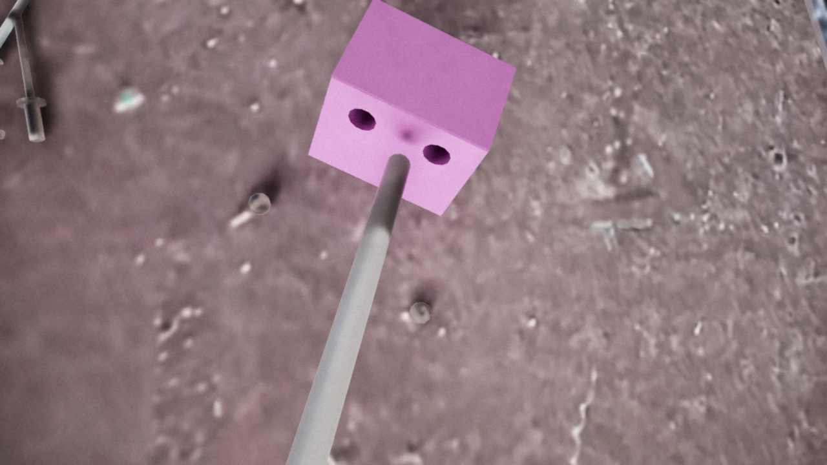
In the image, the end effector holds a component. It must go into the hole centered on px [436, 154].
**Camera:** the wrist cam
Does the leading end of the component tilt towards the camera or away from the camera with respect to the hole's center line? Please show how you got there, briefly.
If it were straight, the component would be seen about 53° from end-on
It's seen about 42° from end-on
Its tail end leans 53 - 42 = 11° towards the camera, so its leading end points away from the camera
Answer: away

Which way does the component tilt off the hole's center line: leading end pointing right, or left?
left

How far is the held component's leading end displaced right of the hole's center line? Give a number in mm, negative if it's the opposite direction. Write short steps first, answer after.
Leading end at [400, 159], hole at [436, 154]
Gap along the axis ≈ 6.3 mm
Pushed straight in, it lands at [408, 138]
Its miss has a component of 31.6 px left
Scale that way ≈ 4.43 px/mm
Offset = 31.6 / 4.43 = 7.1 mm
Answer: -7.1

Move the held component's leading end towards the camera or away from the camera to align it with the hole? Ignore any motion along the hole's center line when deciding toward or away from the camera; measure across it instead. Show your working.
Leading end at [400, 159], hole at [436, 154]
Gap along the axis ≈ 6.3 mm
Pushed straight in, it lands at [408, 138]
Its miss has a component of 4.4 px towards the camera
Scale that way ≈ 2.77 px/mm
Offset = 4.4 / 2.77 = 1.6 mm
Answer: away
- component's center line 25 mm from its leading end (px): [374, 243]
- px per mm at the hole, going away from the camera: 2.7
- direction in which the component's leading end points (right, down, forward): [0.18, -0.72, 0.67]
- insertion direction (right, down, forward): [0.30, -0.80, 0.51]
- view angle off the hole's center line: 52°
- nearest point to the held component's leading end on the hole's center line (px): [428, 175]
